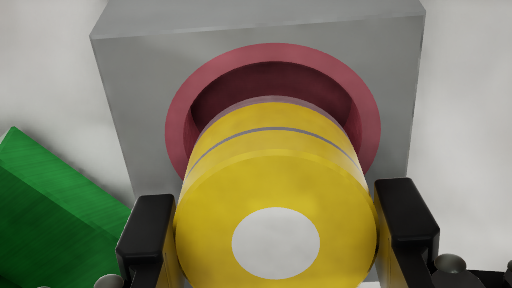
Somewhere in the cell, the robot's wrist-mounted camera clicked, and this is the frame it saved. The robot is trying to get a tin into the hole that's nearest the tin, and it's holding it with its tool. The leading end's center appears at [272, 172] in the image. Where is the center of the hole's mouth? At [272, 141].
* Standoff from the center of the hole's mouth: 7 mm
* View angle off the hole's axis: 36°
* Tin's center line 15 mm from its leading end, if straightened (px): [275, 219]
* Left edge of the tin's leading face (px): [190, 176]
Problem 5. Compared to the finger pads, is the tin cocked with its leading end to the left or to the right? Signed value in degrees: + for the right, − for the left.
0
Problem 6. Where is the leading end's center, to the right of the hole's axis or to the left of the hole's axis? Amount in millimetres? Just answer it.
0 mm
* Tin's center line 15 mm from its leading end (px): [274, 208]
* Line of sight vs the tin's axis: 29°
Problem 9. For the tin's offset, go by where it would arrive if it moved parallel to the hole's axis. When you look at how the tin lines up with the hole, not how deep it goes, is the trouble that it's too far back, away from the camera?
Yes
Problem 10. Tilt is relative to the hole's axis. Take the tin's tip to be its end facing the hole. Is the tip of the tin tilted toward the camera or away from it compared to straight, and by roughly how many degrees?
Away from the camera, 11°
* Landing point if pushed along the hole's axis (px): [271, 153]
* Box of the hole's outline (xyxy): [183, 61, 362, 206]
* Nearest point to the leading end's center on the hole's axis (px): [273, 160]
